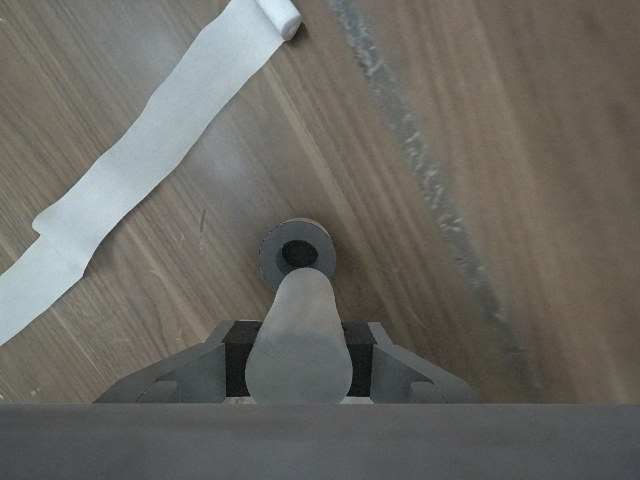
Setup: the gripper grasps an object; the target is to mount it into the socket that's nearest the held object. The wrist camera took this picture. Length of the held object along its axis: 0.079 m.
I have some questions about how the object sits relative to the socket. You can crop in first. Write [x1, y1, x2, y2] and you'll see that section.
[220, 190, 480, 450]
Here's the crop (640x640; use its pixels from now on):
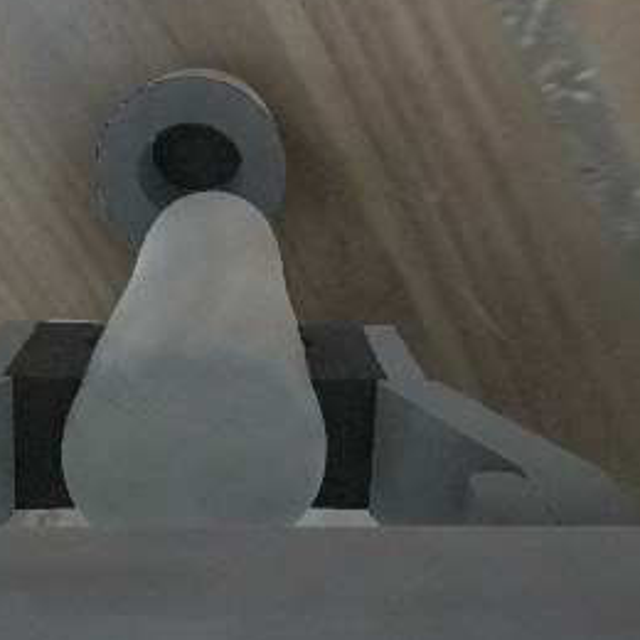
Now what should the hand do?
Tilt the object's back end 3° away from the camera, pivoting on its leading end. Move the object 9.7 mm left and 9.5 mm toward the camera. Then slide it straight in.
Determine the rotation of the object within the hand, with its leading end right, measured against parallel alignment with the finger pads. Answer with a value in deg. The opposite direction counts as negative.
0
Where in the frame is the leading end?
[211, 246]
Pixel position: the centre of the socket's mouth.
[190, 171]
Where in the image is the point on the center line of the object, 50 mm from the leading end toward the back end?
[204, 340]
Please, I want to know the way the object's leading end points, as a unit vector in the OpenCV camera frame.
[-0.03, -0.10, 0.99]
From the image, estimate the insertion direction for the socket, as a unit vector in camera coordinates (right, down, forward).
[-0.02, -0.14, 0.99]
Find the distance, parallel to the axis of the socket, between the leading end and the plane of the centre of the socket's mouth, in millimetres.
Unclear when looking along the axis: about 22 to 41 mm. A look from the side would settle it.
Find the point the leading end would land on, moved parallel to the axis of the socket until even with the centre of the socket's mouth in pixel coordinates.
[216, 207]
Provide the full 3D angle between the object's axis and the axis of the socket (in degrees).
3°
